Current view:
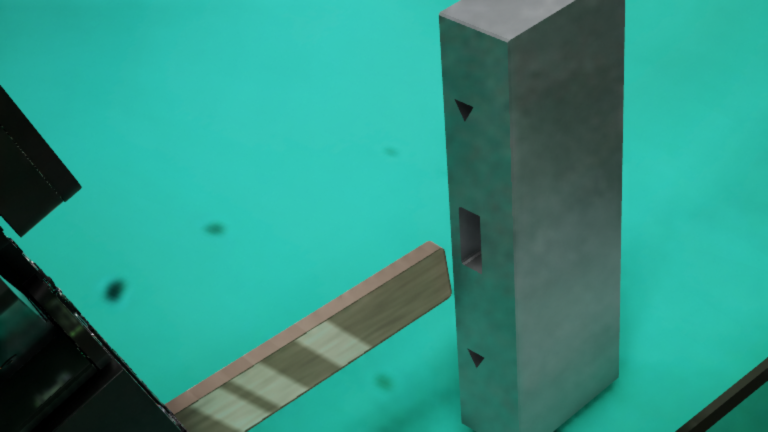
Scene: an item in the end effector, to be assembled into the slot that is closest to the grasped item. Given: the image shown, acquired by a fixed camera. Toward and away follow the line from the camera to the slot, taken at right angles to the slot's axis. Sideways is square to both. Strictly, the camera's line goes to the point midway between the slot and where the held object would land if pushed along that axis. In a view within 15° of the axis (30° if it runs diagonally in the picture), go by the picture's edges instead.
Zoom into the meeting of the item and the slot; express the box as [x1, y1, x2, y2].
[210, 140, 500, 430]
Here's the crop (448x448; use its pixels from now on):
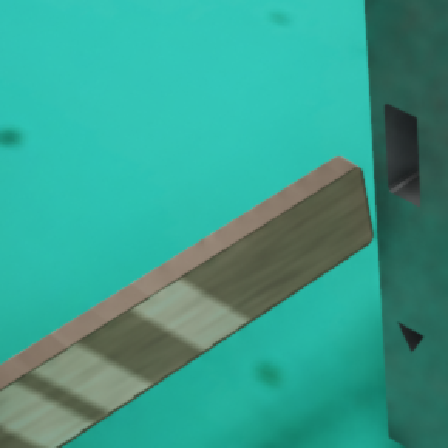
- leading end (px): [359, 195]
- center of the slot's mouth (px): [402, 155]
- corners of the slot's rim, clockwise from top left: [383, 101], [416, 117], [420, 207], [388, 191]
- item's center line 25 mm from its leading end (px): [231, 276]
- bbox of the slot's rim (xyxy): [383, 101, 420, 207]
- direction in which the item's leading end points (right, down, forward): [0.78, -0.47, 0.41]
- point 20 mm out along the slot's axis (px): [312, 217]
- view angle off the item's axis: 65 degrees
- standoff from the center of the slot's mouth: 5.3 mm
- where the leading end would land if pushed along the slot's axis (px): [382, 179]
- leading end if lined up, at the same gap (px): [379, 171]
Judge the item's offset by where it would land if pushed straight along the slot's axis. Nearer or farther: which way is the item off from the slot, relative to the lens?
Farther
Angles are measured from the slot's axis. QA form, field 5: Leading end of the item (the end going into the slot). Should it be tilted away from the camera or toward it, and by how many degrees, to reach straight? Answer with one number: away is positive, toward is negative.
9°
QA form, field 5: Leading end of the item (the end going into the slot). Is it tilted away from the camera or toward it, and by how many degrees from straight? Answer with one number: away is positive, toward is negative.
-9°
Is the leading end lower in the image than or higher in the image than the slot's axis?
lower
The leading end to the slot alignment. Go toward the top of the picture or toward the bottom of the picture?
up
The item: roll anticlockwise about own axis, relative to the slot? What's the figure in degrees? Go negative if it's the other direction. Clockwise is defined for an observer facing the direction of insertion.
4
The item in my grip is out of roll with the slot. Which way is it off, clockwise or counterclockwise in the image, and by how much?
Counterclockwise, by 4°.
